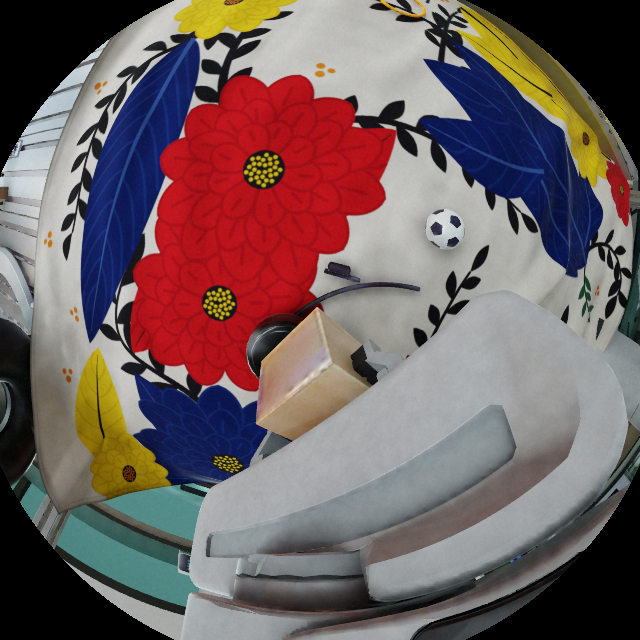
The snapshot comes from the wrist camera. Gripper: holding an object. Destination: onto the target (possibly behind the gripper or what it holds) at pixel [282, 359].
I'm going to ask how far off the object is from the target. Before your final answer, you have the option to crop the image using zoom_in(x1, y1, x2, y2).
zoom_in(210, 260, 420, 470)
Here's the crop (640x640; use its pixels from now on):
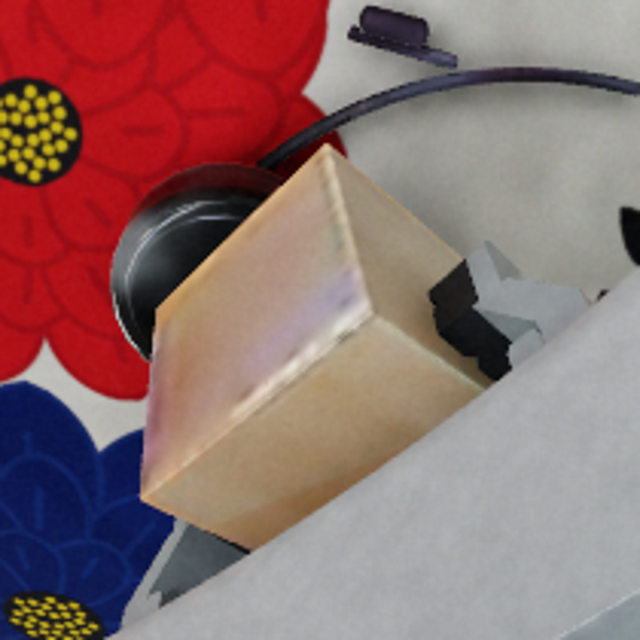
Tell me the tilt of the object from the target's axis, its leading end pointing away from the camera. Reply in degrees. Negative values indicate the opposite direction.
-8
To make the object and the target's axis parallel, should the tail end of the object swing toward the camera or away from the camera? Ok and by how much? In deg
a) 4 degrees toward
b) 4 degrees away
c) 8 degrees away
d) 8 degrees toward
d
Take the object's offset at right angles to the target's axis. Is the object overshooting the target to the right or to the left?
right
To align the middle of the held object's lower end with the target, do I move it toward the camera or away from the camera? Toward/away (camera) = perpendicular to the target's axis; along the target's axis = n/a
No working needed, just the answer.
away
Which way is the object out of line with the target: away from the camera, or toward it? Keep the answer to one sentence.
It is out of line toward the camera.
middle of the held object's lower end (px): [327, 297]
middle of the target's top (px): [222, 302]
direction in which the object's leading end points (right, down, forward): [-0.13, -0.48, 0.87]
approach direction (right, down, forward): [-0.09, -0.35, 0.93]
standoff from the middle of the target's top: 11.7 mm
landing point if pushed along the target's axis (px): [323, 274]
